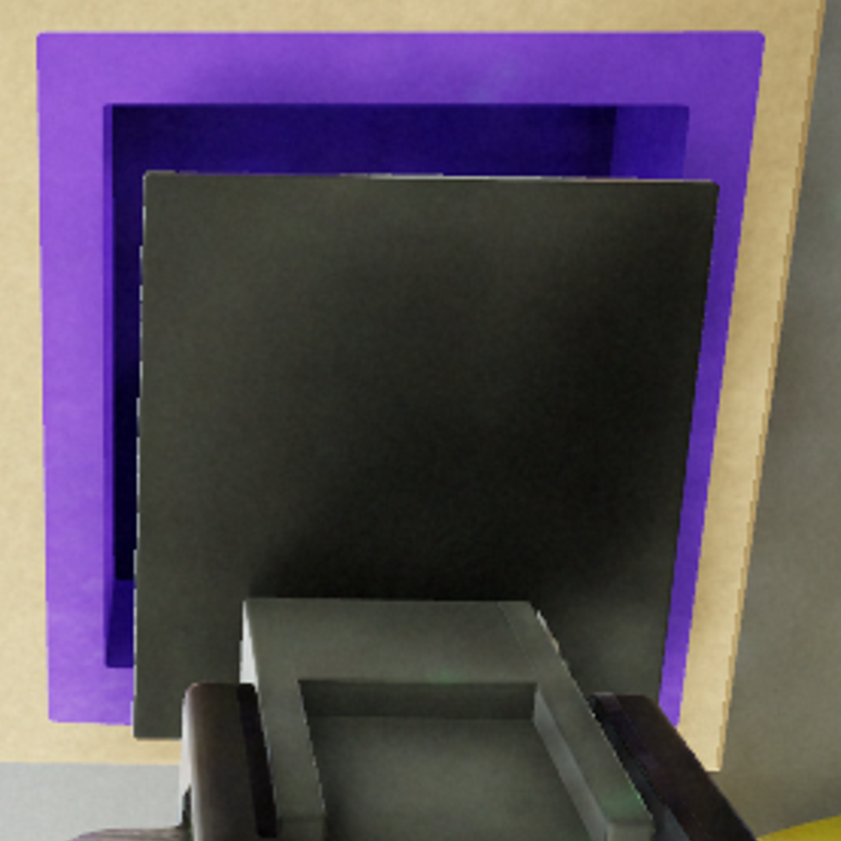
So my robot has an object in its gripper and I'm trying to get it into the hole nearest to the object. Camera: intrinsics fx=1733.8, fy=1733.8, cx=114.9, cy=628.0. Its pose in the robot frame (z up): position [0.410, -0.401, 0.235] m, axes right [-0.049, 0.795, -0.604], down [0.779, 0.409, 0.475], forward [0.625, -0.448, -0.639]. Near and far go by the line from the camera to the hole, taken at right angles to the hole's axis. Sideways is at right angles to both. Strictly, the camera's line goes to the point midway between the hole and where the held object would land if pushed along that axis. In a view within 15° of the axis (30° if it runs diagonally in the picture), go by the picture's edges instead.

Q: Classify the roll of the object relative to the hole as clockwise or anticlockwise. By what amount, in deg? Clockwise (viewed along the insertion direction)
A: Clockwise, 0.9°
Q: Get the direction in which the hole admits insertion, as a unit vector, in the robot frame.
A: [0.30, -0.54, -0.79]
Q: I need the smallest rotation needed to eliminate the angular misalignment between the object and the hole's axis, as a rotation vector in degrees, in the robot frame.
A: [1, -1, 1]
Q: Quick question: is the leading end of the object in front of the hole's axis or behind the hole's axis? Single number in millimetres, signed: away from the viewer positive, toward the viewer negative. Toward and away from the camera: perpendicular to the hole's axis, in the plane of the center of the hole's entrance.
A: 6
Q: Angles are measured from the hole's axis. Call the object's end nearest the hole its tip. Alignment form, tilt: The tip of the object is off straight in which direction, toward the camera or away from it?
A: The tip is off straight by 2.2° toward the camera.
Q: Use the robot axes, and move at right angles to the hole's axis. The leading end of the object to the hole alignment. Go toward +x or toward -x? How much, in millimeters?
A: -x, 5 mm
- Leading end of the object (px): (404, 461)
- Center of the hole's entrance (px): (378, 406)
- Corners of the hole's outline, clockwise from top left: (102, 103), (690, 104), (625, 677), (104, 671)
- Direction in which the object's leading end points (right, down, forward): [0.01, -0.39, 0.92]
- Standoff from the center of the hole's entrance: 4 mm
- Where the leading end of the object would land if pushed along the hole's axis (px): (400, 451)
